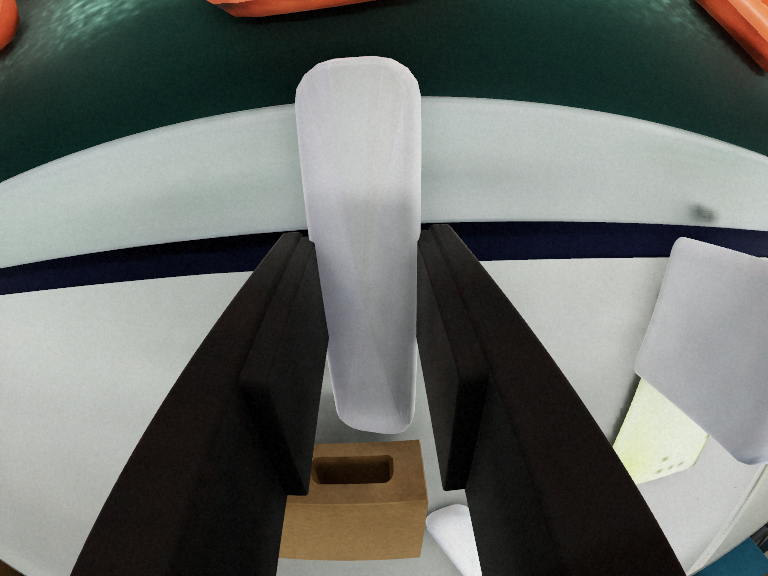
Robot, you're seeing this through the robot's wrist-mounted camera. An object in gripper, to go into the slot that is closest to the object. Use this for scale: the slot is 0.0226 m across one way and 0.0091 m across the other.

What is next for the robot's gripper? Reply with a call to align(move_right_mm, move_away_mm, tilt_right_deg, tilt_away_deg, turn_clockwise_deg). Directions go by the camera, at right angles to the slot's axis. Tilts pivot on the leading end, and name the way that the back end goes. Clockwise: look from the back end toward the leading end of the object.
align(-8.2, -9.4, 0, 1, -13)

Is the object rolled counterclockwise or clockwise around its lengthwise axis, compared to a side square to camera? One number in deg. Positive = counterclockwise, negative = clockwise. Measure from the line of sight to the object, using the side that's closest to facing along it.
-15

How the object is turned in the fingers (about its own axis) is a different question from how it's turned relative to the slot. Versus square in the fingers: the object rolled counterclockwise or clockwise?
clockwise

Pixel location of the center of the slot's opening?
[351, 469]

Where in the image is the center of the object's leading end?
[376, 425]

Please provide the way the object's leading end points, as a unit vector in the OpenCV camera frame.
[0.03, 0.85, 0.53]

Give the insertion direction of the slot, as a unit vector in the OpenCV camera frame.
[0.04, 0.86, 0.51]

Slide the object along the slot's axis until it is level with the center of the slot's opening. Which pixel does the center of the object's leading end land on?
[377, 439]
